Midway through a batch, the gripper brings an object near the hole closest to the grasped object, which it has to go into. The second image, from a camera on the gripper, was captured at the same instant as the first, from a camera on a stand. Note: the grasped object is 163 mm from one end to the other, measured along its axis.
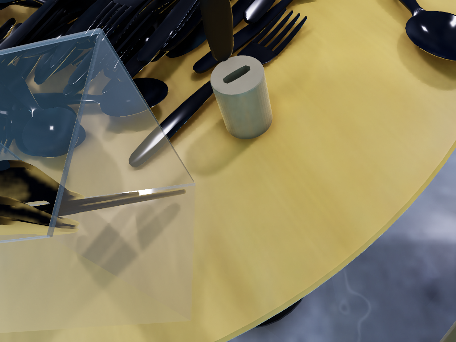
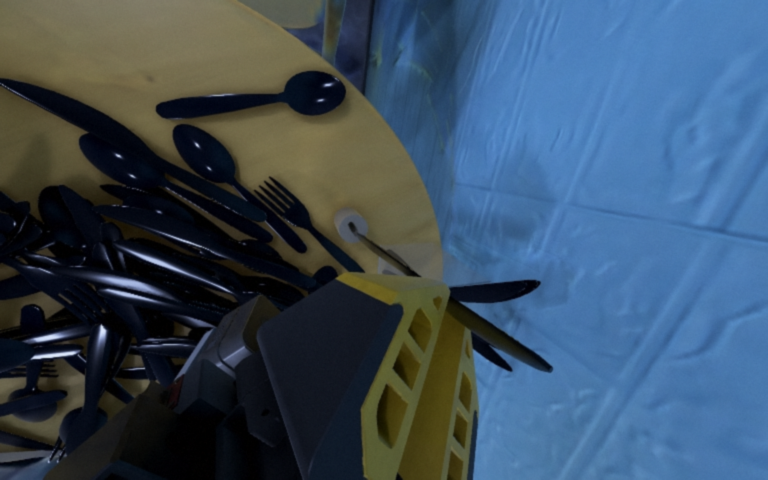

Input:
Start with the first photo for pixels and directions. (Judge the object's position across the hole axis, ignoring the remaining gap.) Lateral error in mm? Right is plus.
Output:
-3 mm

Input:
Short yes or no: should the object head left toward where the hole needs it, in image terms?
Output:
No

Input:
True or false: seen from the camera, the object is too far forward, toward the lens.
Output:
True

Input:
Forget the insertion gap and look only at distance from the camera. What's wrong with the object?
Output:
Too close to the camera.

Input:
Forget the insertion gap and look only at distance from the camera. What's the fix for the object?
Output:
Move it away from the camera.

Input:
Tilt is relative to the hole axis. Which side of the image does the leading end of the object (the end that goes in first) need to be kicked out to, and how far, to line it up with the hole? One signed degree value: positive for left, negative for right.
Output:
-3°

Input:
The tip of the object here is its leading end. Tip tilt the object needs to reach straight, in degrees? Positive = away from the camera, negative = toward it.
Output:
-6°
